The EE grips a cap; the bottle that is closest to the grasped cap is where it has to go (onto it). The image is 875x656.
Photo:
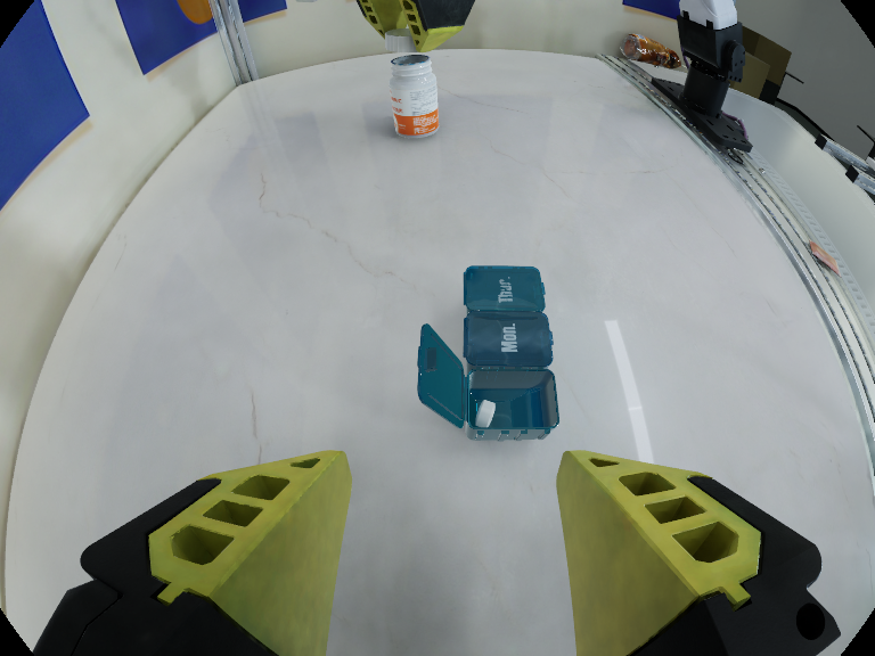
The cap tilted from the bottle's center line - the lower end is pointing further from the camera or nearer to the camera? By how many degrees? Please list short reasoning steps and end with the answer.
If it were straight, the cap would be seen about 77° from end-on
It's seen about 76° from end-on
Its top leans 77 - 76 = 1° nearer to the camera, so its lower end points further from the camera
=> further, 1°
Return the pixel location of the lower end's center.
[409, 47]
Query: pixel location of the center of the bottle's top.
[410, 59]
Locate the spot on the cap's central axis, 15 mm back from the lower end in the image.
[409, 32]
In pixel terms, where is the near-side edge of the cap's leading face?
[409, 53]
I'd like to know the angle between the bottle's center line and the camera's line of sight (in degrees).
76°
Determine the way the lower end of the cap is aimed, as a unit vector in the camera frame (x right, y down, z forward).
[-0.05, 0.51, 0.86]
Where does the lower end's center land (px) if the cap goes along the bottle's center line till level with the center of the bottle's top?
[410, 58]
